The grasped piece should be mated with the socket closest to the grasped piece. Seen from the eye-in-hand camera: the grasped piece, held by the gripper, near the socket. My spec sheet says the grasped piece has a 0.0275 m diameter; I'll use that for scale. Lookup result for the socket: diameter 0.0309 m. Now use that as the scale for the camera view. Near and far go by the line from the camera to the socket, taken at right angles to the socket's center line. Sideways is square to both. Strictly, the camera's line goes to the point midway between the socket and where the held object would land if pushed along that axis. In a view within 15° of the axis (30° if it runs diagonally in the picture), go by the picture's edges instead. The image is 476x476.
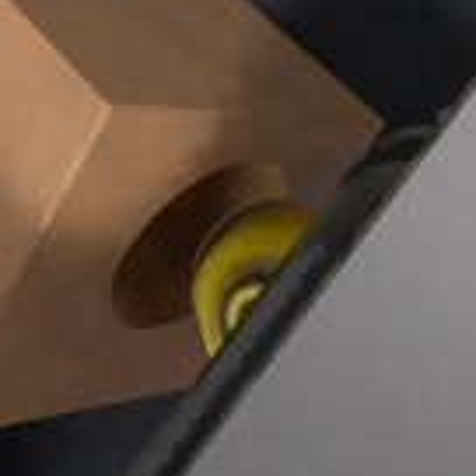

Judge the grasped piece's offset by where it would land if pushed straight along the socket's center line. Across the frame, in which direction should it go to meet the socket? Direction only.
left

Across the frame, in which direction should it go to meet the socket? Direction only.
left

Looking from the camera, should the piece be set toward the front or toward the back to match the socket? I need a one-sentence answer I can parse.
It should be set toward the back.

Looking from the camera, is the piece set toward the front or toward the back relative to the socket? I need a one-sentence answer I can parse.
It is set toward the front.

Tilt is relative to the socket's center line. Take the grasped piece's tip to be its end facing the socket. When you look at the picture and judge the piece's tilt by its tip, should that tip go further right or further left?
The tip should go further right.

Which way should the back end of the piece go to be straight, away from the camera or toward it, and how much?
Toward the camera, 7 degrees.

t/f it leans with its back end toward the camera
false

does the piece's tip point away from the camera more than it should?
no
